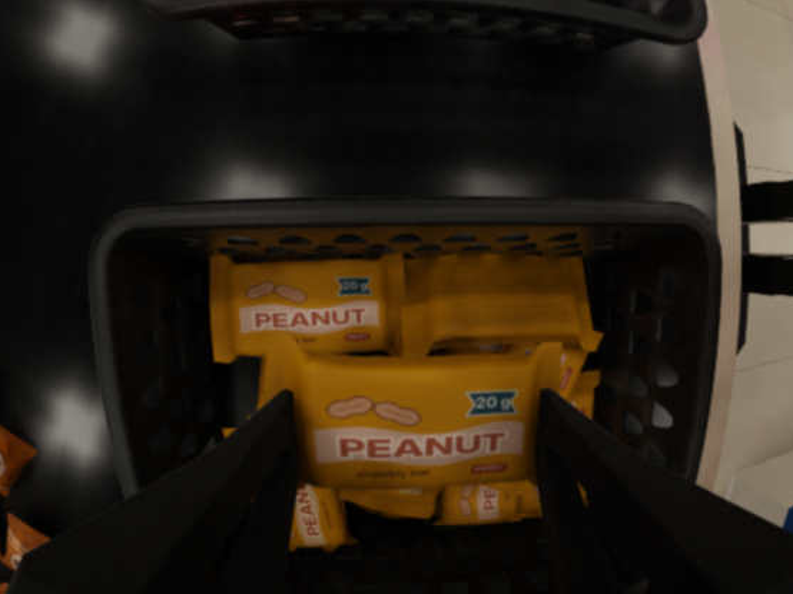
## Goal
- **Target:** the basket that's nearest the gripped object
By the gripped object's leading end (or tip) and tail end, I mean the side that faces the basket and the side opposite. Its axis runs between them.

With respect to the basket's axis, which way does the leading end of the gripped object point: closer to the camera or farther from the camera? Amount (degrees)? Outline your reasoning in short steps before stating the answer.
If it were straight, the gripped object would be seen about 23° from end-on
It's seen about 25° from end-on
Its tail end leans 25 - 23 = 2° farther from the camera, so its leading end points closer to the camera
So: 2 degrees closer

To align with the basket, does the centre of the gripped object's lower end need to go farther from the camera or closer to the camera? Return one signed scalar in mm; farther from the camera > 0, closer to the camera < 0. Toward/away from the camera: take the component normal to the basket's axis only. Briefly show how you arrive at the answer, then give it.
Leading end at (416, 414), basket at (427, 474)
Gap along the axis ≈ 6.2 mm
Pushed straight in, it lands at (414, 406)
Its miss has a component of 69.8 px closer to the camera
Scale that way ≈ 3.15 px/mm
Offset = 69.8 / 3.15 = 22.2 mm
So: 22.2
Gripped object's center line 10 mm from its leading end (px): (419, 431)
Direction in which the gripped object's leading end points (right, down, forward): [-0.07, -0.07, 0.99]
